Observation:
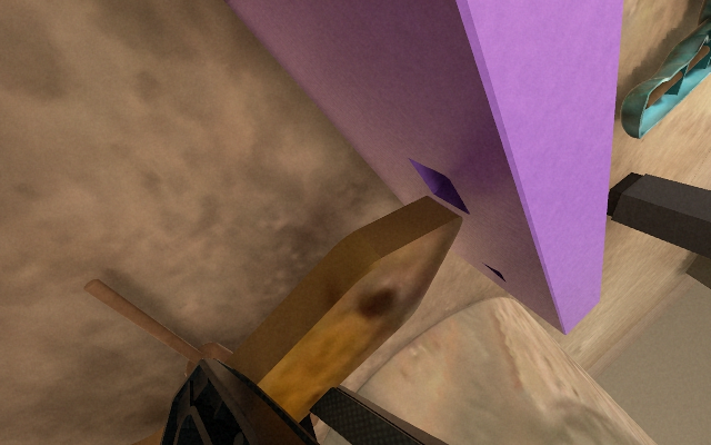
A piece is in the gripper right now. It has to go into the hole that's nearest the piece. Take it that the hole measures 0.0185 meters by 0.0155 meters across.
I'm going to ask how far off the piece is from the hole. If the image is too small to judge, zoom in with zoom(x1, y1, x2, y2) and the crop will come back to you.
zoom(270, 60, 580, 370)
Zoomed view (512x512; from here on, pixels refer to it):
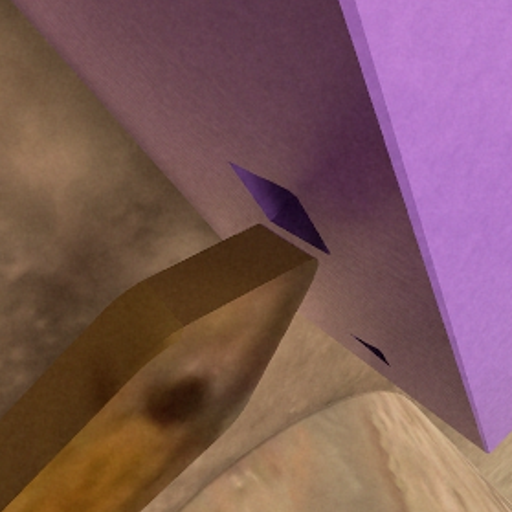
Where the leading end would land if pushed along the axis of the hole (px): [305, 226]
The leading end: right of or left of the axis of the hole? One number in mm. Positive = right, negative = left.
5
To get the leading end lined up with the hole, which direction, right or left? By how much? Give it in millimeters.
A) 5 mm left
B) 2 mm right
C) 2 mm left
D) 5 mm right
A
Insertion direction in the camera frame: [0.67, -0.74, -0.05]
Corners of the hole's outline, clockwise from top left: [227, 161], [294, 192], [333, 257], [270, 221]
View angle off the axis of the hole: 76 degrees
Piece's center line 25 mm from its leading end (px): [185, 350]
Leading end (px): [291, 242]
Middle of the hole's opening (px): [280, 209]
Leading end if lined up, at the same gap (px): [266, 224]
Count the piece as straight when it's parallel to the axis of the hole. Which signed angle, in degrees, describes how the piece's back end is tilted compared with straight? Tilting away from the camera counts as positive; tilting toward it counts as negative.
+2°
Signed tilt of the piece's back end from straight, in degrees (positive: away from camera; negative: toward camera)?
+2°
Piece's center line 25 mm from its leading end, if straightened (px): [187, 354]
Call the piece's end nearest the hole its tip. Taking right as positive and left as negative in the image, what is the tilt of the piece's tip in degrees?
2°
